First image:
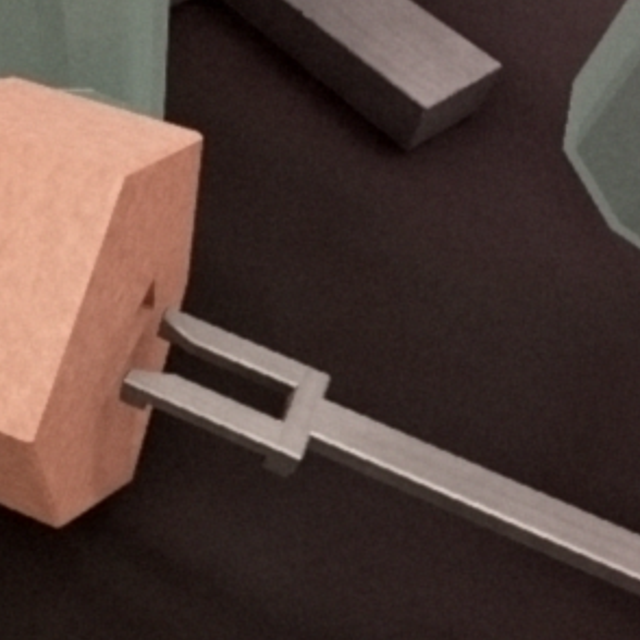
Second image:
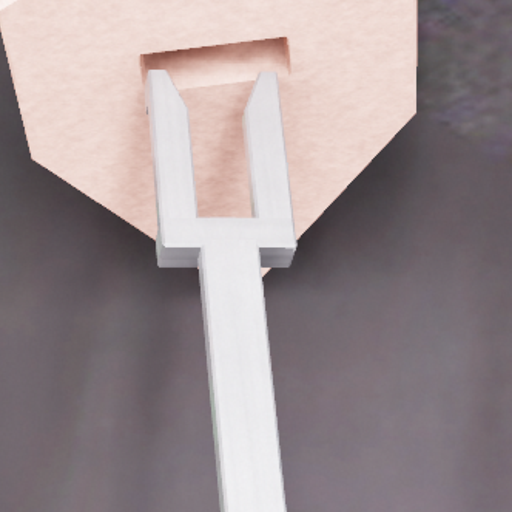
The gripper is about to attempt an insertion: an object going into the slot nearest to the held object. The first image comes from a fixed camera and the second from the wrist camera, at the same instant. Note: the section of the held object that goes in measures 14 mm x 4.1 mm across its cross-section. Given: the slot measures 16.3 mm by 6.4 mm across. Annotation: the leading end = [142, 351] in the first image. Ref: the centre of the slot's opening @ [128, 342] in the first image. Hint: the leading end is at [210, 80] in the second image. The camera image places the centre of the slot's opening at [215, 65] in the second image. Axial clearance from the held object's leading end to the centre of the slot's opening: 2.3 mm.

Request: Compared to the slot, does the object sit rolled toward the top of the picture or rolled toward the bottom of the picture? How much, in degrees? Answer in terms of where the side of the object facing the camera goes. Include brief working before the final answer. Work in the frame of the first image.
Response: Across its leading end, its midline runs from [119, 390] to [164, 316]
Matched to the slot, that would run from [118, 397] to [166, 308]
So it's rolled about 12° toward the top of the picture
=> Up, 12 deg
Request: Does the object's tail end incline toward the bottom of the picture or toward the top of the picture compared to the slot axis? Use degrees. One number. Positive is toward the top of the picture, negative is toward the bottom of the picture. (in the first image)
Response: -3
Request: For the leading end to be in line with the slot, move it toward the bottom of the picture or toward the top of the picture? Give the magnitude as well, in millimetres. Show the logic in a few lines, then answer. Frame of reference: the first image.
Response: Leading end at [142, 351], slot at [128, 342]
Gap along the axis ≈ 2.3 mm
Pushed straight in, it lands at [126, 345]
Its miss has a component of 3.6 px toward the bottom of the picture
Scale that way ≈ 8.31 px/mm
Offset = 3.6 / 8.31 = 0.4 mm
=> Up, 0.4 mm
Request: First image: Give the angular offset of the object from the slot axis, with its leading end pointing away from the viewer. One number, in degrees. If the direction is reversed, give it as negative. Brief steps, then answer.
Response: If it were straight, the object would be seen about 77° from end-on
It's seen about 81° from end-on
Its tail end leans 81 - 77 = 4° away from the viewer, so its leading end points toward the viewer
=> -4
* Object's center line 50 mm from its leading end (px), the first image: [539, 525]
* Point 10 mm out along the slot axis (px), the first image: [204, 370]
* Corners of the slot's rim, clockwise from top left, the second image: [137, 54], [288, 36], [291, 75], [143, 93]
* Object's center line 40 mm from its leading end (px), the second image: [242, 411]
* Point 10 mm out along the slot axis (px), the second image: [223, 137]
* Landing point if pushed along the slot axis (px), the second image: [208, 64]
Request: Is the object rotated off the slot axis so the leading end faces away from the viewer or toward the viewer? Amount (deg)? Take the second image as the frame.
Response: Toward, 5 deg
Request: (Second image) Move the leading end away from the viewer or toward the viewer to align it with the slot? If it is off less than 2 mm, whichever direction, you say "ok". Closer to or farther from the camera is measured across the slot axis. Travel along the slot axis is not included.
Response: ok
